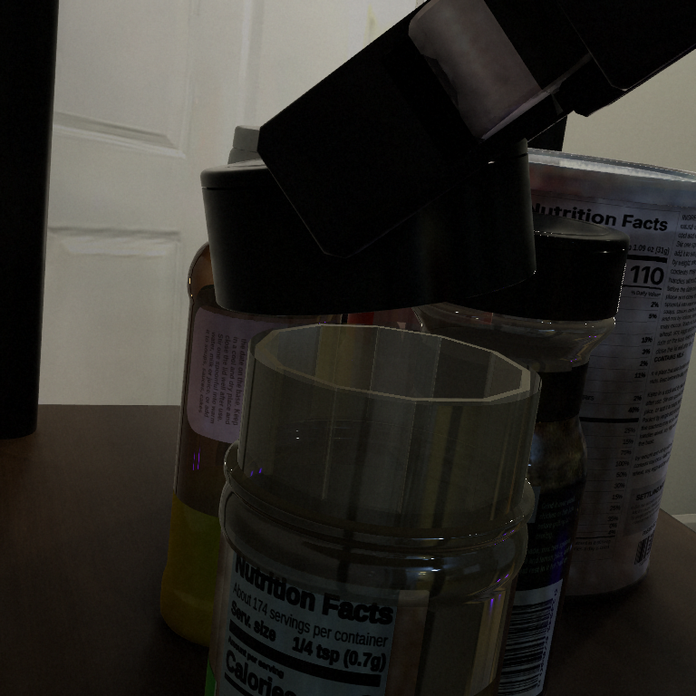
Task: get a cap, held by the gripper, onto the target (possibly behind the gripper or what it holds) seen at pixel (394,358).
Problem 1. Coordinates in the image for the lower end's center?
(375, 282)
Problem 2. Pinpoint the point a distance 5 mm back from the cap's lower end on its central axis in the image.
(372, 253)
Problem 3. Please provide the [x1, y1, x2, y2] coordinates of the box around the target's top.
[255, 324, 531, 401]
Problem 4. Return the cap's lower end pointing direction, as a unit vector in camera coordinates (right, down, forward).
[0.10, 0.97, 0.21]
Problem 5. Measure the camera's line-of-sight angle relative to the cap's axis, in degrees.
81.0
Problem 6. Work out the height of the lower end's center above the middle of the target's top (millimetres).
12.6
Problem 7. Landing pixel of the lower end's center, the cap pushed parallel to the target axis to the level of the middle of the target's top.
(366, 354)
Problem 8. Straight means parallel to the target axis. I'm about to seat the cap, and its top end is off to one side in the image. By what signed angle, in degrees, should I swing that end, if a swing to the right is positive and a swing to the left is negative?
12.9°
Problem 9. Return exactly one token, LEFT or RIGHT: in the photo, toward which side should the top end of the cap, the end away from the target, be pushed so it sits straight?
RIGHT
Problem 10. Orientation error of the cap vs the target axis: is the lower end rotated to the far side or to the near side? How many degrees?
1.1° to the near side
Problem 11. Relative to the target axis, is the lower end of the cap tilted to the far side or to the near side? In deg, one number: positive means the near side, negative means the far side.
1.1
